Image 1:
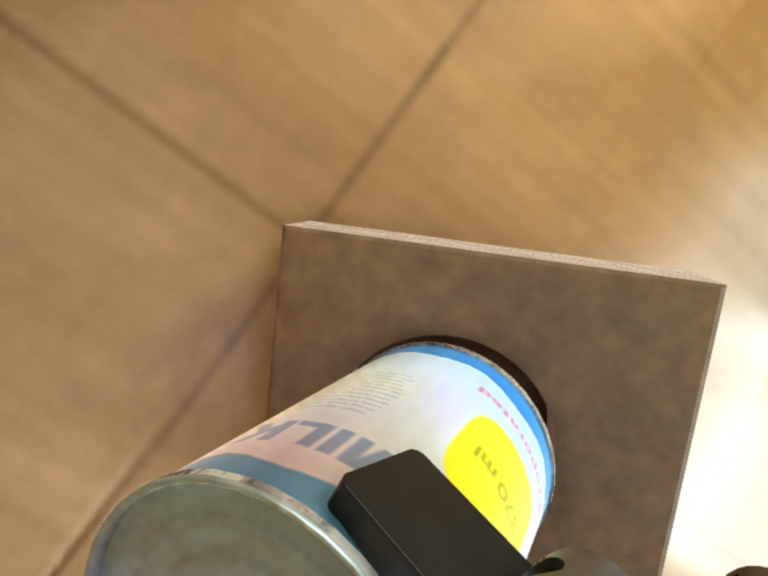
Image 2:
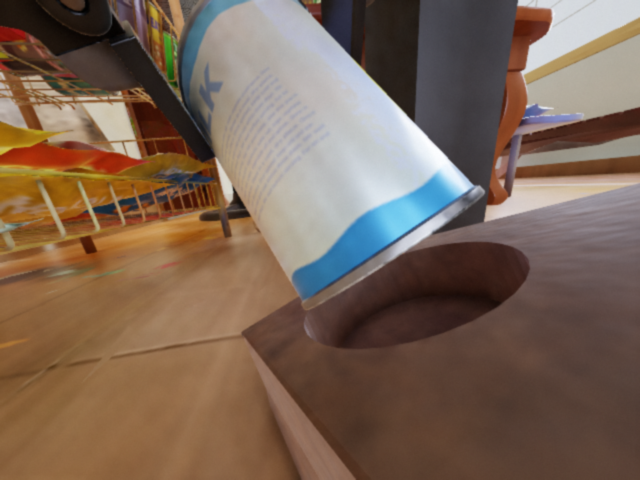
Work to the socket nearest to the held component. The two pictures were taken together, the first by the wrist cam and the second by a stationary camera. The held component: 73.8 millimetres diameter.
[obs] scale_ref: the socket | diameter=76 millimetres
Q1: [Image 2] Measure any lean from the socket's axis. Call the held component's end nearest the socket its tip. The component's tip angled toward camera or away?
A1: toward
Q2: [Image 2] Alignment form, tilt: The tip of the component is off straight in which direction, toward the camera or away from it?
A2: The tip is off straight by 9° toward the camera.
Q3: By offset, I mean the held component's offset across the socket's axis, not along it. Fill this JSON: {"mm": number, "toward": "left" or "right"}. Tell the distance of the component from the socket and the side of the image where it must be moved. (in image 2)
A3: {"mm": 0.9, "toward": "left"}
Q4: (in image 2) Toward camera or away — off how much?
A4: 1.0 mm away from the camera.
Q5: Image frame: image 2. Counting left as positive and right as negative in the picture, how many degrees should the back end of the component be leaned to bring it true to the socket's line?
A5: -12°
